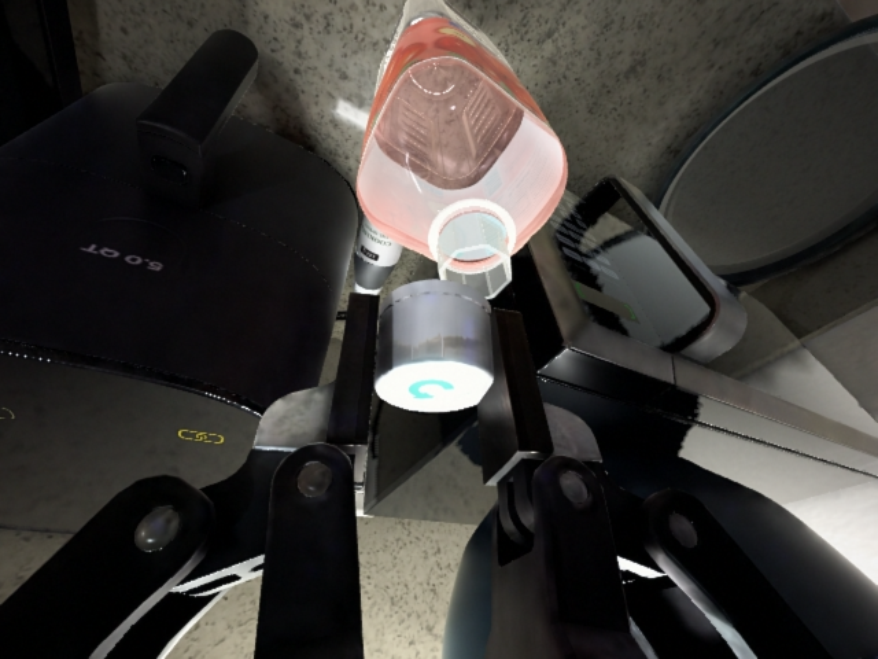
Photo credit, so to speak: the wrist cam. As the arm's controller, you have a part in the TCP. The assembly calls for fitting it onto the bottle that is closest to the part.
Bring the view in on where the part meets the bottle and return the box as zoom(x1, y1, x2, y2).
zoom(300, 120, 600, 420)
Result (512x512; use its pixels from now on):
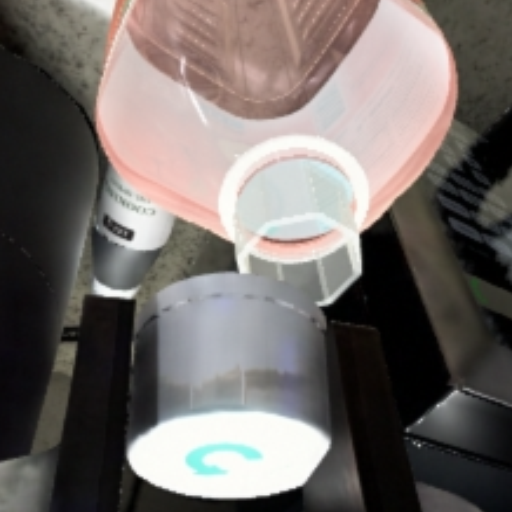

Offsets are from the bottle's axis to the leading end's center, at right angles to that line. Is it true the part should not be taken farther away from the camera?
No

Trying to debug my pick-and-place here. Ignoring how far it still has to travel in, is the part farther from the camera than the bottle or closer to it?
Closer

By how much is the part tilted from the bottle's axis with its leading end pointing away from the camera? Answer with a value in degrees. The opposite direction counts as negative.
-7

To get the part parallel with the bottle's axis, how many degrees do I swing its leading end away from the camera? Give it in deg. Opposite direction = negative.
7

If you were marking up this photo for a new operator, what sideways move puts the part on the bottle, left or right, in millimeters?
Right, 13 mm

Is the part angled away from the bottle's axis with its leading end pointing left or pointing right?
right

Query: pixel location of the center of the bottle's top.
x=299, y=265

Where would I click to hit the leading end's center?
x=231, y=333

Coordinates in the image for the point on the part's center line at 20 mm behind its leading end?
x=232, y=444

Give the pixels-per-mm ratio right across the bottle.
5.2

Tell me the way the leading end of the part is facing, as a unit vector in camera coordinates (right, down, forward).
[-0.01, -0.83, 0.56]

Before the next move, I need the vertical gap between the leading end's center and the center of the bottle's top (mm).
22 mm

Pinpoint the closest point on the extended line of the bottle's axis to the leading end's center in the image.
x=314, y=349

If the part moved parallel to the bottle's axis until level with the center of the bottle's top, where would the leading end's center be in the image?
x=226, y=249

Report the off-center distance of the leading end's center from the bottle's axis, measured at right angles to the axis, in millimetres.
15 mm
